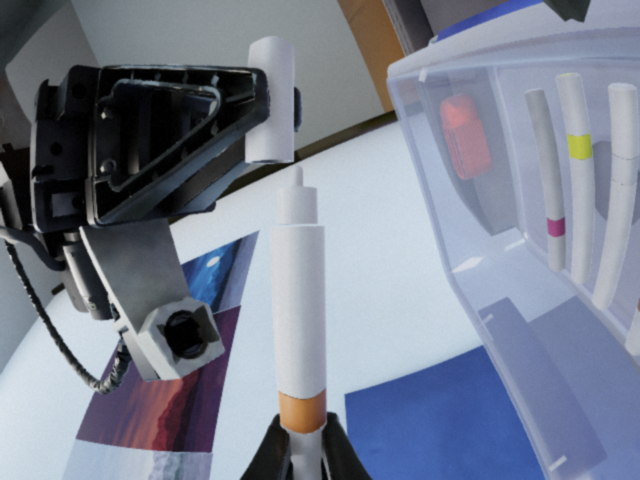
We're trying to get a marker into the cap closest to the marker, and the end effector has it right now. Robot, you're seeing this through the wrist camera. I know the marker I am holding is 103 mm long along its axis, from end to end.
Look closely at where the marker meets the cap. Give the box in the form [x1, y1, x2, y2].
[230, 130, 440, 340]
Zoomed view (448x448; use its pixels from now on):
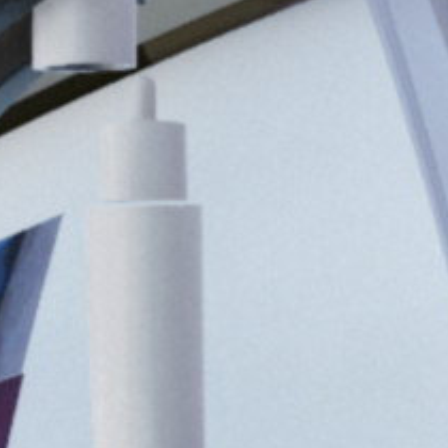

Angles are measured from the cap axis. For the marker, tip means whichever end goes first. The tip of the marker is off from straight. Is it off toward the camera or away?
away

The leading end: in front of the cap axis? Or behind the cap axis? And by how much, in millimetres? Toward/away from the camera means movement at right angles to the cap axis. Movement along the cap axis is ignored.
Can't tell exactly from this view: somewhere between 12 mm in front and 1 mm behind. I'd look again from closer, or from another side.

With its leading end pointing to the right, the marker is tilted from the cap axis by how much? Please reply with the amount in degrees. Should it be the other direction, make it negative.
0

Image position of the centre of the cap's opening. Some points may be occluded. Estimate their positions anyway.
(84, 67)

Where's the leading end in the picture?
(143, 75)

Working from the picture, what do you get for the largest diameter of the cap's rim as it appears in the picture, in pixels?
82

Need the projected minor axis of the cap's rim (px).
7

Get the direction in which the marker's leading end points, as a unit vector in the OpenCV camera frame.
[-0.01, -1.00, -0.04]

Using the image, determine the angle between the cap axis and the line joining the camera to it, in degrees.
85

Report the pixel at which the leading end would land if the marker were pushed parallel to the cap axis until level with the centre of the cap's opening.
(143, 60)

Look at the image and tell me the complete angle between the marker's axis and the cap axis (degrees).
8
